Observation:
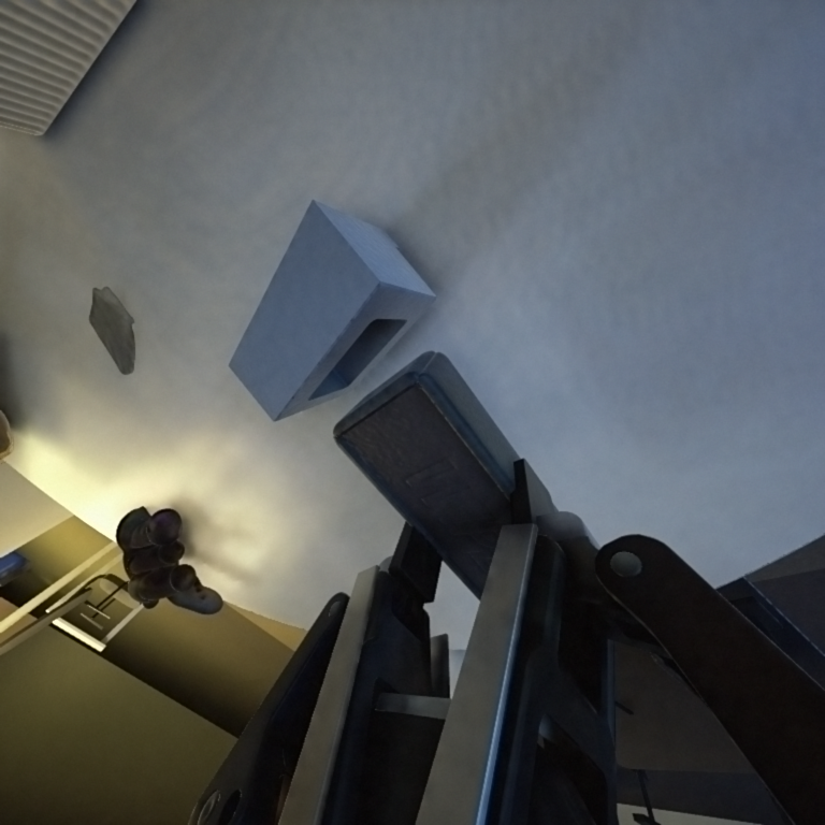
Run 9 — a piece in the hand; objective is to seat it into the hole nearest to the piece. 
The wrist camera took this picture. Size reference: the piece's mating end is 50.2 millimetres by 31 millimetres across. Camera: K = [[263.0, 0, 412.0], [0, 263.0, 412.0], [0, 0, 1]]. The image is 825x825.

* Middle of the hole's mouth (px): [357, 360]
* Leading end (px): [380, 387]
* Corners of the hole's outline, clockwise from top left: [373, 318], [409, 319], [348, 387], [305, 402]
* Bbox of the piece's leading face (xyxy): [327, 346, 431, 430]
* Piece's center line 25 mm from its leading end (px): [419, 434]
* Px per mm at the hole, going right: 2.2
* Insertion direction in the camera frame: [-0.63, -0.77, 0.02]
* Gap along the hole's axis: 1.9 cm
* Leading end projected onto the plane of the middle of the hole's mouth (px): [350, 350]
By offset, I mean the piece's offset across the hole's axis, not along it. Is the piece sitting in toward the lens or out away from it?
in
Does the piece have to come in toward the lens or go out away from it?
out
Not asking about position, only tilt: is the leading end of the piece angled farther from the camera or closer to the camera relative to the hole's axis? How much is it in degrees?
13° closer
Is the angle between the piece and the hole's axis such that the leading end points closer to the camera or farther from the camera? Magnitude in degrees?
13° closer
